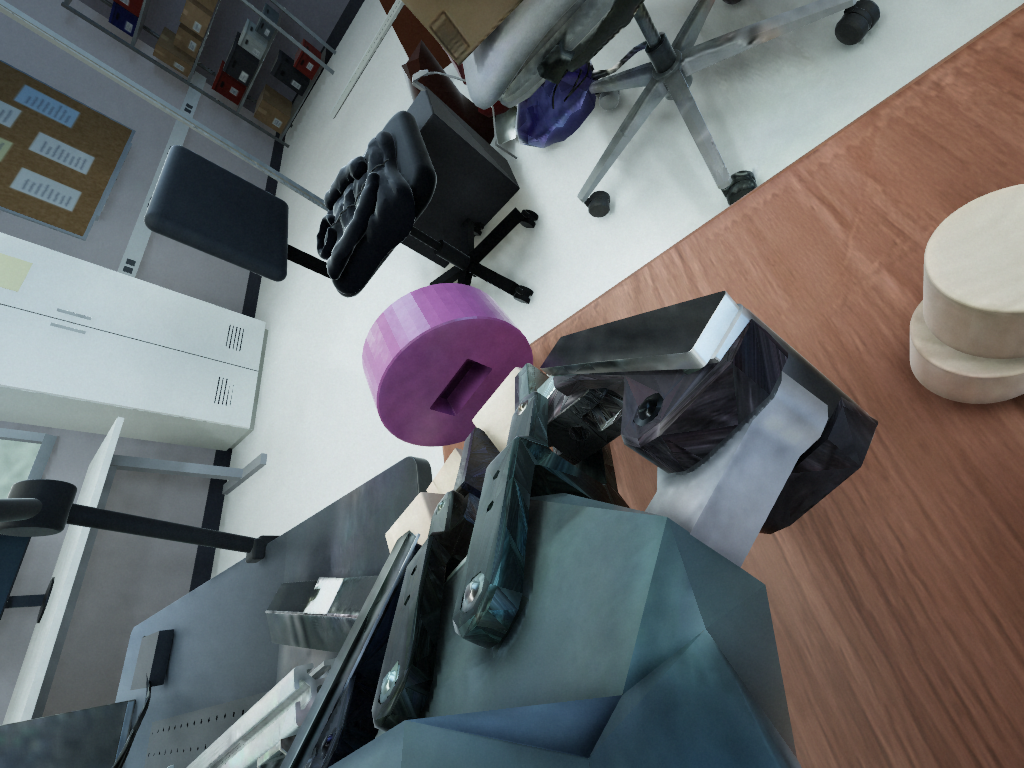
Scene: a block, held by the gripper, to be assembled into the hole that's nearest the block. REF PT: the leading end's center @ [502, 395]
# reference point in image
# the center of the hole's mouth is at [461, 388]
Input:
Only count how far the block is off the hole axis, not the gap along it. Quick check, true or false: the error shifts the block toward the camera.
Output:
True
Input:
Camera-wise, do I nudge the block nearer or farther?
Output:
farther
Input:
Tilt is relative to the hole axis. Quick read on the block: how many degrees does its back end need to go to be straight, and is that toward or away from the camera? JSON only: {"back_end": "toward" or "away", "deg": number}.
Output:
{"back_end": "toward", "deg": 13}
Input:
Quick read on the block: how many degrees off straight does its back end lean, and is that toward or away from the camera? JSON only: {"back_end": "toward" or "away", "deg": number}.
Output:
{"back_end": "away", "deg": 13}
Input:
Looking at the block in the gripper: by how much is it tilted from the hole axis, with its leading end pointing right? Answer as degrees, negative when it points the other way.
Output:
-7
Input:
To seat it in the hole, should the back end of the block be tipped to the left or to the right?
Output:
left
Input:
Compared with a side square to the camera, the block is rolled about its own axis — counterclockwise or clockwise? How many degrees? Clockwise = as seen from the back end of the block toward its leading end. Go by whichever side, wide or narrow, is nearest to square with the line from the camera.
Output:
counterclockwise, 21°
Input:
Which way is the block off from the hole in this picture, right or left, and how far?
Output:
Right, 13.9 mm
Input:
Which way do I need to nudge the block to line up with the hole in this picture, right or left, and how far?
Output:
Left, 13.9 mm
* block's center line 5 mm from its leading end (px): [509, 403]
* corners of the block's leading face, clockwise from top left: [515, 365], [533, 370], [490, 421], [470, 420]
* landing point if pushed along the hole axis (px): [476, 356]
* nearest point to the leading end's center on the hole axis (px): [484, 429]
